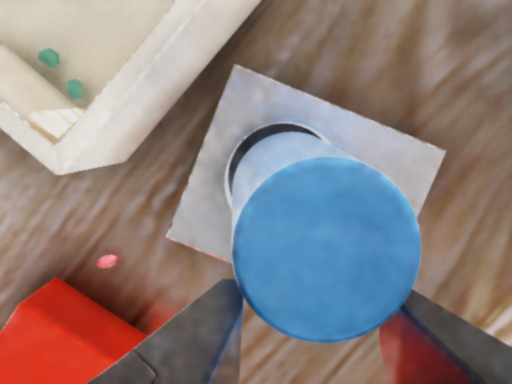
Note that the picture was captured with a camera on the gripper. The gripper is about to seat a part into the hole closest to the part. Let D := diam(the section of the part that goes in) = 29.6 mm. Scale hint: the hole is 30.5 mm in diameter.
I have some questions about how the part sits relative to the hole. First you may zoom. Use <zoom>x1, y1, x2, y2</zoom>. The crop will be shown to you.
<zoom>200, 100, 430, 330</zoom>
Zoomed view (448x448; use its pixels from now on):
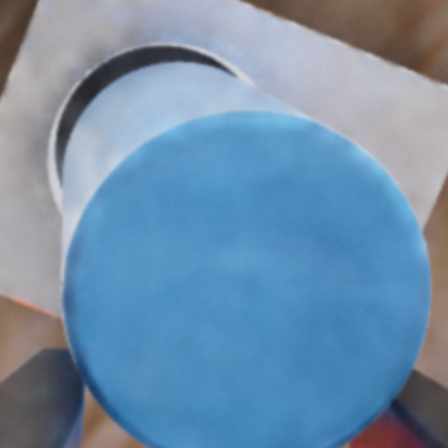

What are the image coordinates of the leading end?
(177, 176)

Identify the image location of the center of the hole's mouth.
(164, 161)

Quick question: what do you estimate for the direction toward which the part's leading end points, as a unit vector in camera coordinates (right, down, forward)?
[-0.04, -0.16, 0.99]

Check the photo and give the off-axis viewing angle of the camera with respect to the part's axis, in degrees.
10.6

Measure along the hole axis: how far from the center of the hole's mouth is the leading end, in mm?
Hard to tell when looking along the axis: probably 0 to 5 mm. A side view would help.

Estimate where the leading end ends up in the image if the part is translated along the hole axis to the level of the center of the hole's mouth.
(176, 175)

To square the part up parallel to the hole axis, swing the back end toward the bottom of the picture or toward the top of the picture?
Up

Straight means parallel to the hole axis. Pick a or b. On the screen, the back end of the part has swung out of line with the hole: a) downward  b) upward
a

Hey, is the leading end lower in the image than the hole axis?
Yes

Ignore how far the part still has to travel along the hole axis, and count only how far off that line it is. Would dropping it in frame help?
No

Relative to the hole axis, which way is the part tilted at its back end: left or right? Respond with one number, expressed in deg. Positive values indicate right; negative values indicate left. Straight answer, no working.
+3.2

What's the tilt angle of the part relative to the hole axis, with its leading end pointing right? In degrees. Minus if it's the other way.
-3.2
